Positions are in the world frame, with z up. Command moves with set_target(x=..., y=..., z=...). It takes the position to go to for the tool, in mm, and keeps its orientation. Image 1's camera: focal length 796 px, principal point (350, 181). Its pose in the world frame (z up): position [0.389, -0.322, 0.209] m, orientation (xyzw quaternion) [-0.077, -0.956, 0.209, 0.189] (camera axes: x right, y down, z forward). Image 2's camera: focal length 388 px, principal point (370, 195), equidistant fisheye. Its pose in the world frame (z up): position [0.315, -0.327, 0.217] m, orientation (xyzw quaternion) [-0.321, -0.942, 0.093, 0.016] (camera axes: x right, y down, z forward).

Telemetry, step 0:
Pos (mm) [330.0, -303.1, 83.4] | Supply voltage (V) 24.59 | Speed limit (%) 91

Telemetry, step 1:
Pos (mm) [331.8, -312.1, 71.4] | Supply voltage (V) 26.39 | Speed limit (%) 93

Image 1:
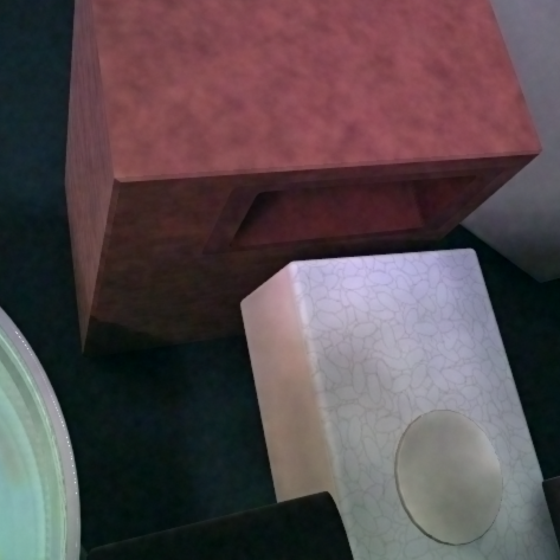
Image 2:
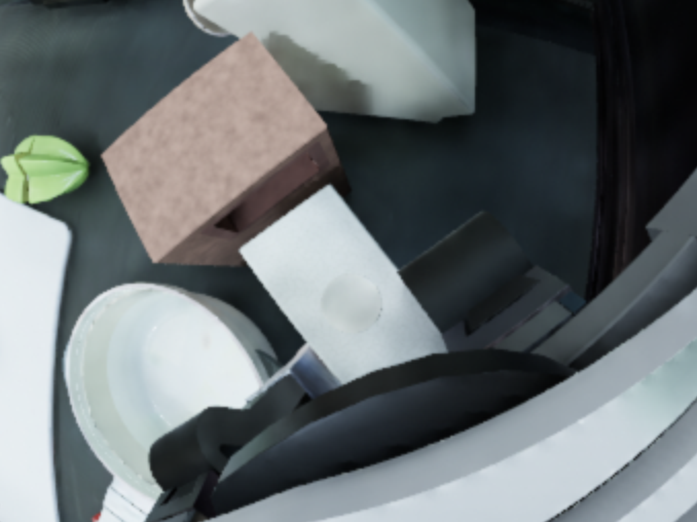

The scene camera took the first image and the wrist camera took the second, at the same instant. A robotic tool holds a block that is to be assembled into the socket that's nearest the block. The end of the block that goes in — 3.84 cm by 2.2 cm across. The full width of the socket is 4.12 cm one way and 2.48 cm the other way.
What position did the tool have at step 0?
[330.0, -303.1, 83.4]

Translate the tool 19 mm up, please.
set_target(x=331.8, y=-312.1, z=90.4)
